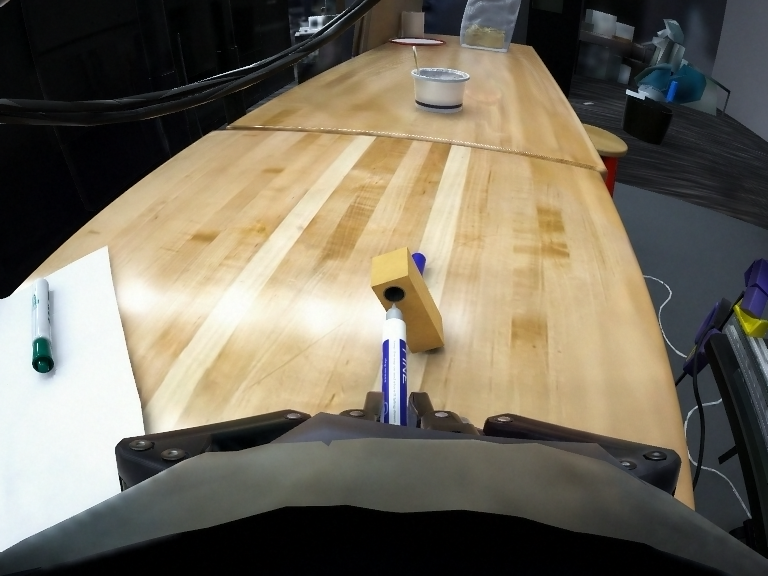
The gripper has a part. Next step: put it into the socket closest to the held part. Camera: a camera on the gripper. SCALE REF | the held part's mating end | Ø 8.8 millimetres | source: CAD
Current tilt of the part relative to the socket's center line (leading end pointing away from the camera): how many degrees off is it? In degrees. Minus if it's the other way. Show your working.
If it were straight, the part would be seen about 44° from end-on
It's seen about 48° from end-on
Its back end leans 48 - 44 = 4° away from the camera, so its leading end points towards the camera
Answer: -4
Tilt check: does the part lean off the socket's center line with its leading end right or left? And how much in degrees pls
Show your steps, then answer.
Leading end at (394, 303)
50 mm back along its center line: (394, 385)
If it were straight, that would be at (393, 381)
The difference has a component of 1.5 px right
At about 2.22 px/mm, that's 1.5 / 2.22 = 0.7 mm
Its back end leans asin(0.7 / 50) = 1° that way, so its leading end points left
Answer: Left, 1°
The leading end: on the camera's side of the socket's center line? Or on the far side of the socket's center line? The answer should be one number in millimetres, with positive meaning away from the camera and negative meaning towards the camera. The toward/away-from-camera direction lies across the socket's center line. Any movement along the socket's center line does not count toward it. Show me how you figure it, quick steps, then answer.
Leading end at (394, 303), socket at (394, 294)
Gap along the axis ≈ 3.8 mm
Pushed straight in, it lands at (394, 298)
Its miss has a component of 4.6 px away from the camera
Scale that way ≈ 1.35 px/mm
Offset = 4.6 / 1.35 = 3.4 mm
Answer: 3.4
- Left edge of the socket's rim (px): (384, 294)
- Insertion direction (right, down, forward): [0.02, -0.67, 0.74]
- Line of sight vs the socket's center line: 43°
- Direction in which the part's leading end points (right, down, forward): [0.01, -0.72, 0.69]
